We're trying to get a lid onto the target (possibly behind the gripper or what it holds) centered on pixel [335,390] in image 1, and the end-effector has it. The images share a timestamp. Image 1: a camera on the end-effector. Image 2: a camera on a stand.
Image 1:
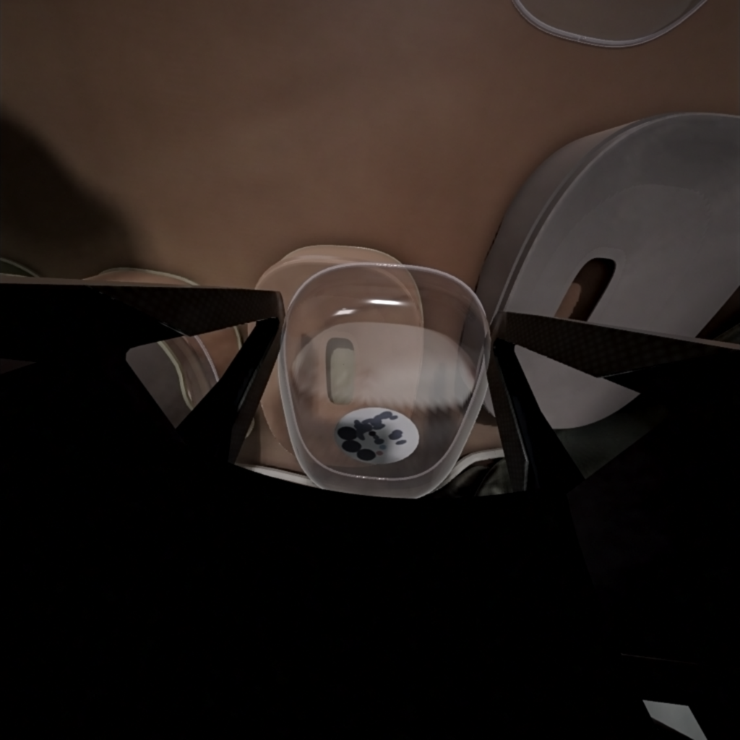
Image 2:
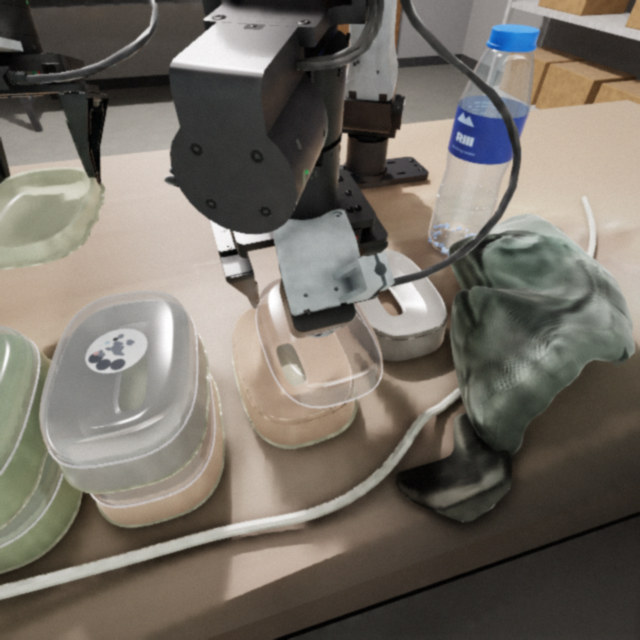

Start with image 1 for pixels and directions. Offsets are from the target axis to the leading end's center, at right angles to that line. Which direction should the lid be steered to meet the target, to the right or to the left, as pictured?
It should be steered to the left.

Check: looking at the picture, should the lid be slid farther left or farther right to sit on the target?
Farther left

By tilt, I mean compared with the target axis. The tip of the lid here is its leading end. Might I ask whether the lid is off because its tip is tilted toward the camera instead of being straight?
Yes
